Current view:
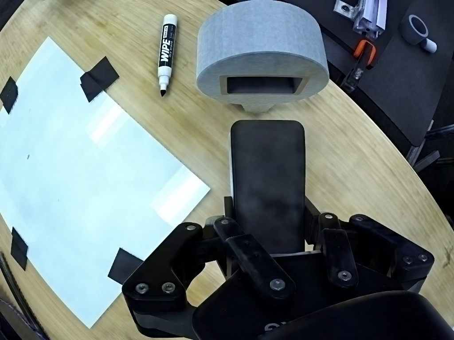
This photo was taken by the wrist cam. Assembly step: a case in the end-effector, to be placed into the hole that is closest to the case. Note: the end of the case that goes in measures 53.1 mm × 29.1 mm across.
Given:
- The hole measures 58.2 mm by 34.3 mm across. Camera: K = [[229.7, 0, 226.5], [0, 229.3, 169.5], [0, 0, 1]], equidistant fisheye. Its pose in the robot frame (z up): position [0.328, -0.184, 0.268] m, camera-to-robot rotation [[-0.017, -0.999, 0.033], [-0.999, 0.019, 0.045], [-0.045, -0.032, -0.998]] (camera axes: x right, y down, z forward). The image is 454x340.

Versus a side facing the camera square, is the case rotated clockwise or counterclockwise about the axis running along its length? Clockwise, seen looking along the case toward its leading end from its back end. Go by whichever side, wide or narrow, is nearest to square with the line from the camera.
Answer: clockwise
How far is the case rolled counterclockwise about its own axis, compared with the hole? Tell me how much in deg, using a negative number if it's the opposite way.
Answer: -3
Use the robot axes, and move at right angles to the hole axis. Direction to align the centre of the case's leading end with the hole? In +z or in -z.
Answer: -z
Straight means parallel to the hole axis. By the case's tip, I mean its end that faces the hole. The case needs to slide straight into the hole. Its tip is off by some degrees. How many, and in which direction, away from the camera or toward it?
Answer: 2 degrees, away from the camera.
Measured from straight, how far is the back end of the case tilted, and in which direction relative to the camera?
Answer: 2°, toward the camera
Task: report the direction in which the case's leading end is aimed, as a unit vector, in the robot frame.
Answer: [1.00, 0.00, -0.03]
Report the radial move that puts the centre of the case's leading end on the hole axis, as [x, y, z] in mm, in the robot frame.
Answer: [0.0, -1.2, -6.0]
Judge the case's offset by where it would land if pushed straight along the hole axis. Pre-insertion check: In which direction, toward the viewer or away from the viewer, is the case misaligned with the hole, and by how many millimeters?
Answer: Toward the viewer, 6.1 mm
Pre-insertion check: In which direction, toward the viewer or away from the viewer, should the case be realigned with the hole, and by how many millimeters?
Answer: Away from the viewer, 6.1 mm
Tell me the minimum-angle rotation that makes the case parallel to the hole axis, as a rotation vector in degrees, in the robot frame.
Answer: [0, -2, 0]
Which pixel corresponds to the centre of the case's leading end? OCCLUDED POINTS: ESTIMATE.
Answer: (264, 123)
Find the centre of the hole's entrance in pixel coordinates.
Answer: (263, 85)
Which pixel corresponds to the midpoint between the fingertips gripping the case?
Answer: (264, 206)
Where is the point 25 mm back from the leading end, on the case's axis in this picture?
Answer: (266, 157)
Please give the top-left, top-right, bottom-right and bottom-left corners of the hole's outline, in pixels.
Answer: (225, 77), (304, 77), (294, 93), (227, 93)
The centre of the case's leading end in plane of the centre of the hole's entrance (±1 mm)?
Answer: no
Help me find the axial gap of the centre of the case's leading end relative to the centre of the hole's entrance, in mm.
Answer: 32.7
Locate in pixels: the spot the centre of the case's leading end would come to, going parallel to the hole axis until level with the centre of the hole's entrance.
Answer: (262, 82)
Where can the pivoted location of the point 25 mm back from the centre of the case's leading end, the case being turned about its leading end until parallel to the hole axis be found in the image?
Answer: (266, 157)
